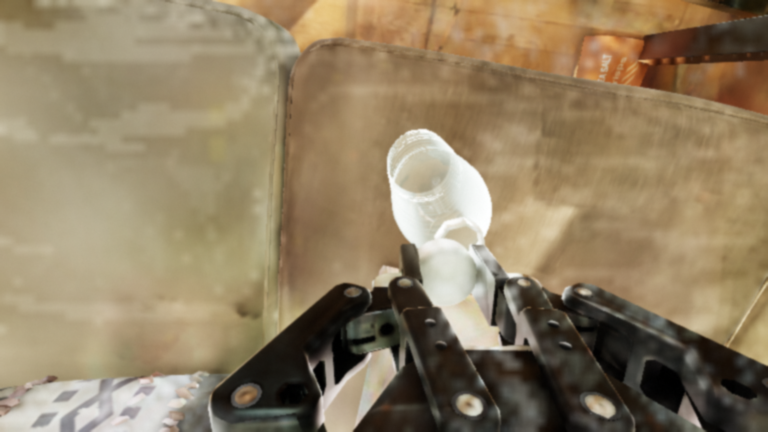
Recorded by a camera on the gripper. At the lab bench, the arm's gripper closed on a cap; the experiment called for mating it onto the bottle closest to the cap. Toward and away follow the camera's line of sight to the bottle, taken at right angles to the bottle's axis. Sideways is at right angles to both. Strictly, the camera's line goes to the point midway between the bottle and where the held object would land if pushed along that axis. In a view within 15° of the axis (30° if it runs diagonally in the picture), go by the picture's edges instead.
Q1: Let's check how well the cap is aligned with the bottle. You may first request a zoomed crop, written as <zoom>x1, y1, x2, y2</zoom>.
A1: <zoom>360, 170, 540, 350</zoom>
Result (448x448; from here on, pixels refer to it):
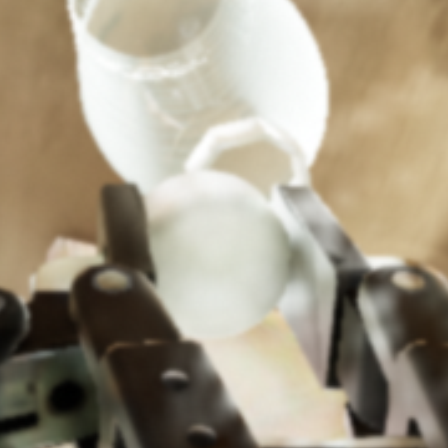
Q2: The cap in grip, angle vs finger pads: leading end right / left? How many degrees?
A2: 0°
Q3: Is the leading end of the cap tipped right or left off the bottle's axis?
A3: Left
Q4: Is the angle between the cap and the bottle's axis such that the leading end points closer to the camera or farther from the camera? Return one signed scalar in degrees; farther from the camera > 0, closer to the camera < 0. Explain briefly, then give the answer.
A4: If it were straight, the cap would be seen about 32° from end-on
It's seen about 25° from end-on
Its back end leans 32 - 25 = 7° closer to the camera, so its leading end points farther from the camera
=> 7
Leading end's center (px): (201, 242)
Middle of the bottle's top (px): (252, 189)
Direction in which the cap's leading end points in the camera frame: [-0.02, -0.26, 0.97]
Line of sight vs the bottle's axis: 29°
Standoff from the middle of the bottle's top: 7.7 mm
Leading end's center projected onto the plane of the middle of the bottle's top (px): (195, 223)
